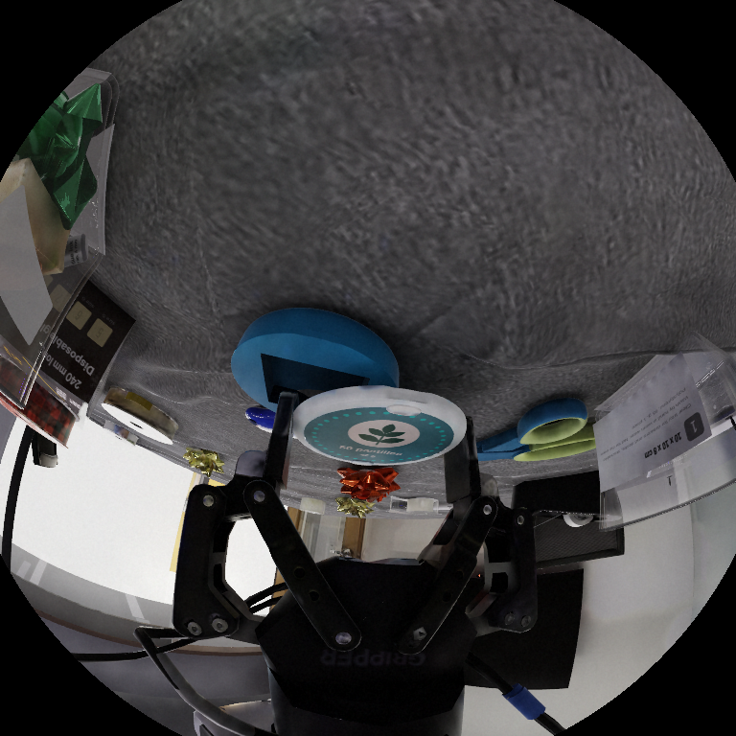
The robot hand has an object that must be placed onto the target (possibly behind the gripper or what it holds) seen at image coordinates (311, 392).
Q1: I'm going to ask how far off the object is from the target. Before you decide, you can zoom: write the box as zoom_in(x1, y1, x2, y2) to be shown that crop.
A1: zoom_in(230, 180, 670, 620)
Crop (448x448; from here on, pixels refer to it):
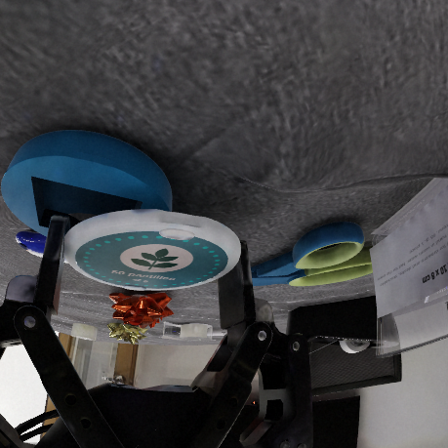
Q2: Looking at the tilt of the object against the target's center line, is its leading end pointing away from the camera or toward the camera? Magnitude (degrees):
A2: 1° away
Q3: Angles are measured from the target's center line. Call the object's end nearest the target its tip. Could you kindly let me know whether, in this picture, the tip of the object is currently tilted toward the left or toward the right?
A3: The tip is tilted toward the left.
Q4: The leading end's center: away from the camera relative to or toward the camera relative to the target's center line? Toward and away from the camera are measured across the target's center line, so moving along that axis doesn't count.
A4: away
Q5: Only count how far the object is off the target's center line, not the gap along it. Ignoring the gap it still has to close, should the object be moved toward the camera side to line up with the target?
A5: Yes
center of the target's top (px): [83, 215]
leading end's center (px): [151, 255]
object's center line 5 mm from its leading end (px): [151, 265]
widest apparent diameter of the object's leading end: 177 px
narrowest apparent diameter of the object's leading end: 74 px
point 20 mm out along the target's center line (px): [72, 257]
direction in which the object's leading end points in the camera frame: [0.04, -0.81, 0.59]
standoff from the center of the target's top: 10.8 mm
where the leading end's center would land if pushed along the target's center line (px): [154, 234]
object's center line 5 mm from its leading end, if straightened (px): [150, 265]
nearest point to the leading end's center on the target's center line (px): [77, 237]
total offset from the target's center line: 33.4 mm
